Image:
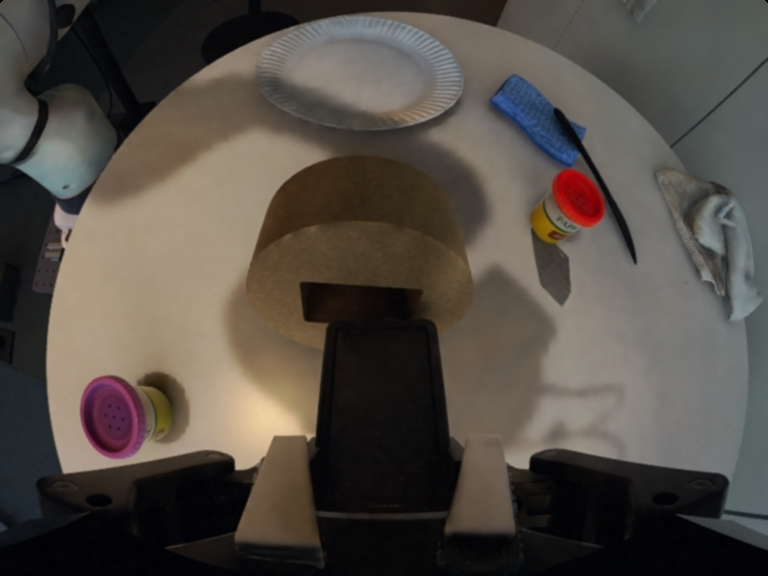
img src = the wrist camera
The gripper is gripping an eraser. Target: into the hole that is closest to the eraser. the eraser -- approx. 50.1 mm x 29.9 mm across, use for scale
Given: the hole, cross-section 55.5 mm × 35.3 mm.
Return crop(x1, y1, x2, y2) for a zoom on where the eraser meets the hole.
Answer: crop(240, 160, 570, 490)
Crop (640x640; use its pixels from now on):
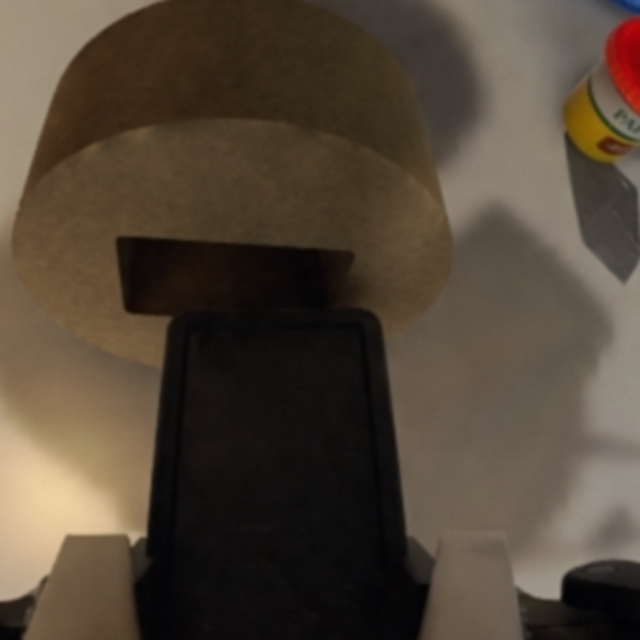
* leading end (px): (274, 341)
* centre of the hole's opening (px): (231, 285)
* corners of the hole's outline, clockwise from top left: (114, 235), (357, 251), (326, 325), (124, 313)
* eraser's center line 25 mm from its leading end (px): (275, 430)
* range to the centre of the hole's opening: 15.8 cm
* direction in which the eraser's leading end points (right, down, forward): [-0.01, -0.74, 0.67]
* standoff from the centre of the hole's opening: 11 mm
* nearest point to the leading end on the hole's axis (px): (230, 323)
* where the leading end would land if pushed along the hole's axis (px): (274, 305)
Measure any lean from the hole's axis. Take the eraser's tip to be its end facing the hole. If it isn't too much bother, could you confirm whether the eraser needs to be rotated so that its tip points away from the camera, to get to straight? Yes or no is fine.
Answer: No
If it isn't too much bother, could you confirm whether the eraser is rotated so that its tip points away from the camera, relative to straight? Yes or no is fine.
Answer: Yes
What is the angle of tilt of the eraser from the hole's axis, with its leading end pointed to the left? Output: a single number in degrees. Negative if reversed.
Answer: -1
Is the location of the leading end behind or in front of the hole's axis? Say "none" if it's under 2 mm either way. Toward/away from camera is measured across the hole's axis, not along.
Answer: behind
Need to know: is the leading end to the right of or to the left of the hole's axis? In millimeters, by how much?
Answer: 11 mm right
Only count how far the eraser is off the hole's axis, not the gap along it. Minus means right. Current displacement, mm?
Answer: -11 mm
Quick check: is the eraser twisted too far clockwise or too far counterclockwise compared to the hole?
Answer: counterclockwise
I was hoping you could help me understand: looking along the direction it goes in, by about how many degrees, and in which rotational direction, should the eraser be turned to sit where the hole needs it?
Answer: 8° clockwise
